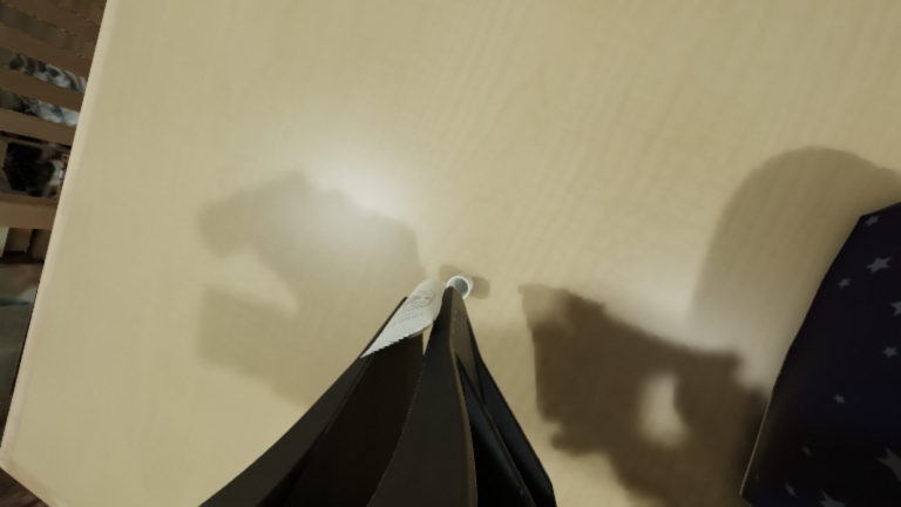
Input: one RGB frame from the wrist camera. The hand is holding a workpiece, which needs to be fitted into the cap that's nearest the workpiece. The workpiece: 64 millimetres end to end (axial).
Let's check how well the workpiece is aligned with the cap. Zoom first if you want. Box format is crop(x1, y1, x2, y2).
crop(390, 230, 510, 350)
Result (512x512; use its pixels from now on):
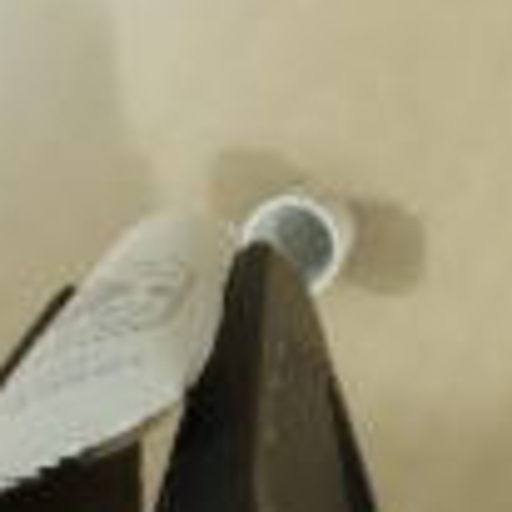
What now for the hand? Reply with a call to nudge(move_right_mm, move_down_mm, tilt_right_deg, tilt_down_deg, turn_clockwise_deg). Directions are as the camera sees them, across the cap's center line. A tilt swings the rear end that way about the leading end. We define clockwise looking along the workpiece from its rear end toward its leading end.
nudge(0.0, 7.0, -1, -6, 0)
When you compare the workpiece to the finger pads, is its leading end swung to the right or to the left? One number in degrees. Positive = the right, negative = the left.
-3
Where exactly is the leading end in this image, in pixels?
[218, 246]
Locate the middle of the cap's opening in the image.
[290, 247]
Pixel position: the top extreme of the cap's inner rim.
[290, 204]
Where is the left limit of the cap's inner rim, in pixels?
[248, 246]
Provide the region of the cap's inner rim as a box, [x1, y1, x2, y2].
[248, 204, 333, 290]
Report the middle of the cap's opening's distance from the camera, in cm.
19.9 cm
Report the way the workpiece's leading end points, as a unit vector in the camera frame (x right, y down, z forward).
[0.19, -0.14, 0.97]
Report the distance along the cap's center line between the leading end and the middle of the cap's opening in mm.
Hard to tell when looking along the axis: roughly 42 to 63 mm. A side view would help.
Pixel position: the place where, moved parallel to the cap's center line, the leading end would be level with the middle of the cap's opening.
[291, 200]
